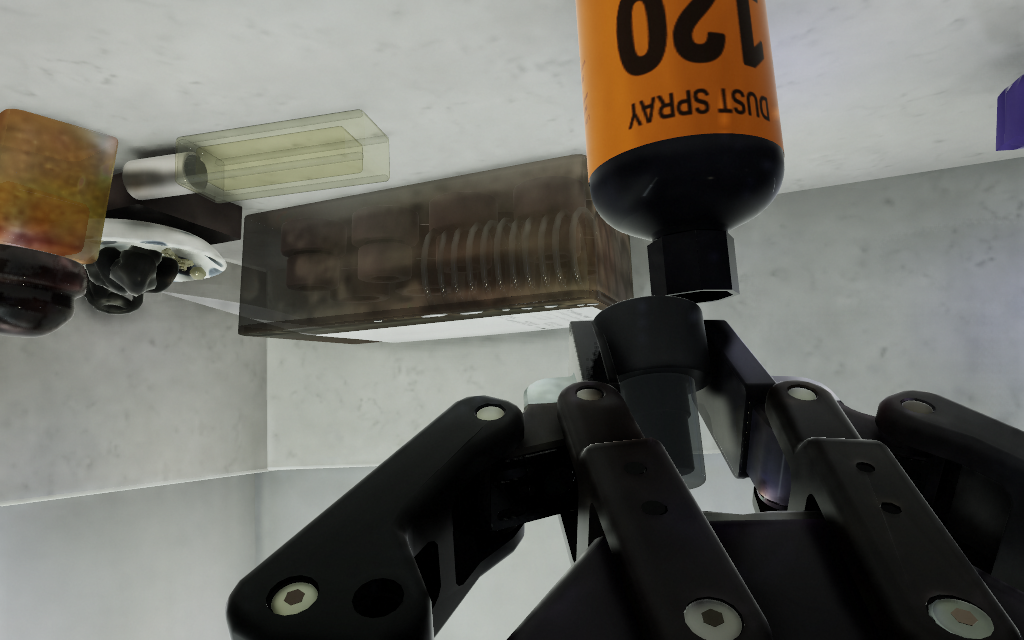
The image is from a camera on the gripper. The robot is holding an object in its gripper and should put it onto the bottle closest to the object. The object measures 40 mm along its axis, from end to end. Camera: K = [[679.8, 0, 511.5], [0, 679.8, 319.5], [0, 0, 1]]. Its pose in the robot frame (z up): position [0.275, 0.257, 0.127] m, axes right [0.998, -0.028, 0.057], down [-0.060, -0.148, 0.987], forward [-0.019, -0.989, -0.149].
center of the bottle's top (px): (695, 297)
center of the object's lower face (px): (646, 318)
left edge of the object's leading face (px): (592, 324)
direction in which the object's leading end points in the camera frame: [-0.03, -0.91, 0.41]
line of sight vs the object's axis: 66°
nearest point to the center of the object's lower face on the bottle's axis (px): (696, 316)
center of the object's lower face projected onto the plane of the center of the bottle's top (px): (644, 299)
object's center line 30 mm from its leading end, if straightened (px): (657, 444)

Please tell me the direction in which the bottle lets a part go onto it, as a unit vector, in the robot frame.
[0.00, 0.00, -1.00]

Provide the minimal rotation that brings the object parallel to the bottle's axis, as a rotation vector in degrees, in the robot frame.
[16, 1, 0]

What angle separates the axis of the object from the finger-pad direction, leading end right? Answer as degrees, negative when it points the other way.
-1

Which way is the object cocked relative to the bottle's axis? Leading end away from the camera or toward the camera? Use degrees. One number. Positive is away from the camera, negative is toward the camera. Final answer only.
16

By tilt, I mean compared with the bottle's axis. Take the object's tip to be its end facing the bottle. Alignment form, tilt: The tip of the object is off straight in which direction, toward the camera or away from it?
The tip is off straight by 16° away from the camera.

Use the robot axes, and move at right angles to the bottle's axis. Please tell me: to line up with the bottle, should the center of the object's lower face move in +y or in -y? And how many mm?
-y, 1.9 mm

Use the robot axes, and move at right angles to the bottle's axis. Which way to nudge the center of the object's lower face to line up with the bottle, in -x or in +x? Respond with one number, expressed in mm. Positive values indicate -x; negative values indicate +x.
-12.5

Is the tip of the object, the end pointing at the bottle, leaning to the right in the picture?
No

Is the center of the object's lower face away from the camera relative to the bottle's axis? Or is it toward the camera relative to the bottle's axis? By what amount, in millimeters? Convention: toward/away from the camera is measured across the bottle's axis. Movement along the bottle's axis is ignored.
toward, 4.5 mm
